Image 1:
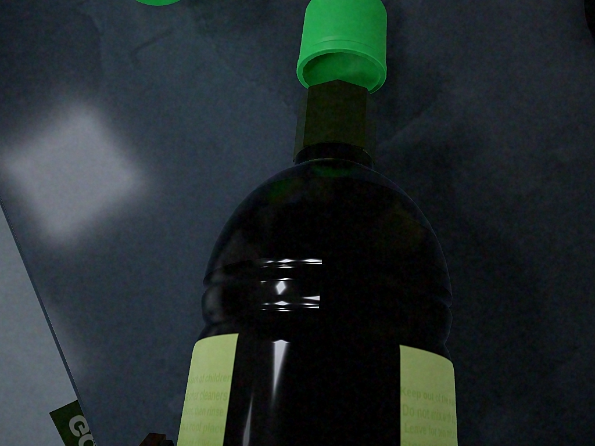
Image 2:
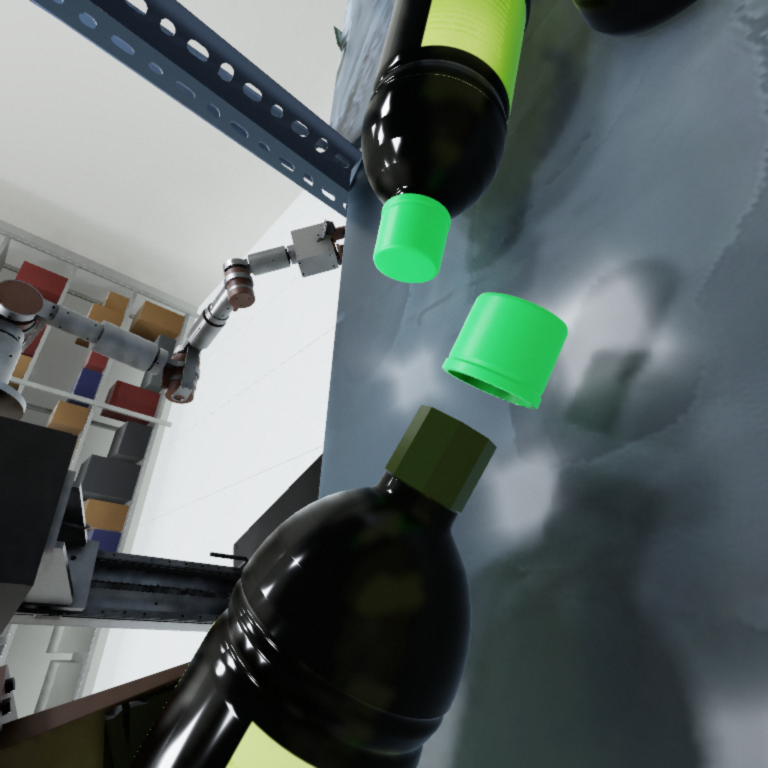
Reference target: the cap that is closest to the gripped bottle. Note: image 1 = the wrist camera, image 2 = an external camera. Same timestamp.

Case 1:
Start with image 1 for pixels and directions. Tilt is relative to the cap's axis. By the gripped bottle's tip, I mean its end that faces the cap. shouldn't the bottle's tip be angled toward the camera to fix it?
yes

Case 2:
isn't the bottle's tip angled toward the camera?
no

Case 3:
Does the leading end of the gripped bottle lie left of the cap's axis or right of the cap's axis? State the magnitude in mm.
0 mm

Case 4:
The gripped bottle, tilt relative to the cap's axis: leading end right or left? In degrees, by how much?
0.9° left

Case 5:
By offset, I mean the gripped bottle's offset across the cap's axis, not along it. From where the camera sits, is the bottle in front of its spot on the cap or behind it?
in front

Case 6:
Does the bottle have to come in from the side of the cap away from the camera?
No
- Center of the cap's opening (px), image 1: (340, 76)
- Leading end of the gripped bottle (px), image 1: (337, 105)
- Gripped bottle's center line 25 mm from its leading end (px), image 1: (333, 172)
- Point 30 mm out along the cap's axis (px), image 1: (334, 157)
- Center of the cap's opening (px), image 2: (488, 388)
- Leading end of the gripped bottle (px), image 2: (458, 425)
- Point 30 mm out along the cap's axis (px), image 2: (446, 480)
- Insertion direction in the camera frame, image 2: [0.42, -0.91, 0.02]
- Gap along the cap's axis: 14 mm
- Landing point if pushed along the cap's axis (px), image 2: (478, 382)
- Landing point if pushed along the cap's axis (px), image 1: (340, 68)
